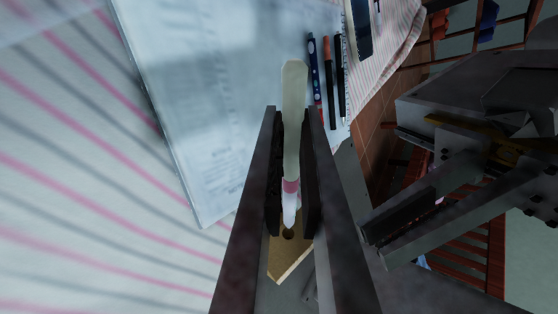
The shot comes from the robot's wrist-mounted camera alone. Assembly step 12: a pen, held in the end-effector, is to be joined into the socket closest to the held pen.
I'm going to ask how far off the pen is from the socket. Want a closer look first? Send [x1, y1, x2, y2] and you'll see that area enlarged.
[250, 180, 350, 280]
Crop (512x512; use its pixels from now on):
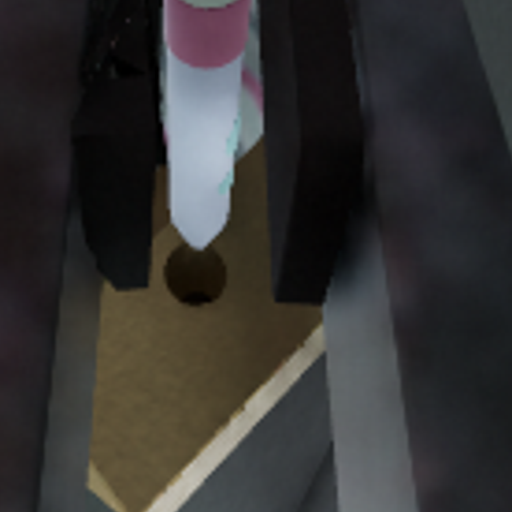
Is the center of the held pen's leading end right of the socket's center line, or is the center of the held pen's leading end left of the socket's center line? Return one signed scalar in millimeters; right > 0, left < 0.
+0.7
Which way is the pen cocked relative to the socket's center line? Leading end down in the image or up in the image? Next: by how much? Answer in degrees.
down, 4.7 degrees
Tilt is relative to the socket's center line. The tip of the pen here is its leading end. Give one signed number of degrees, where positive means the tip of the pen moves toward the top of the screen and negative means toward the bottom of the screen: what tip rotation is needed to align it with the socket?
4.7
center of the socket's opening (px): [195, 273]
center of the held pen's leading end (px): [197, 239]
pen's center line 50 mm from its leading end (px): [203, 86]
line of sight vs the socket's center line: 14.3 degrees
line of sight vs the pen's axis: 20.8 degrees
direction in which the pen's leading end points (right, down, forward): [0.02, 0.67, 0.75]
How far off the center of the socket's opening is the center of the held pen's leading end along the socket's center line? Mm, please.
Unclear from nearly end-on: roughly 11 to 30 mm. A look from the side would settle it.
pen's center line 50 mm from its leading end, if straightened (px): [193, 117]
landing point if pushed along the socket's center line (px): [199, 272]
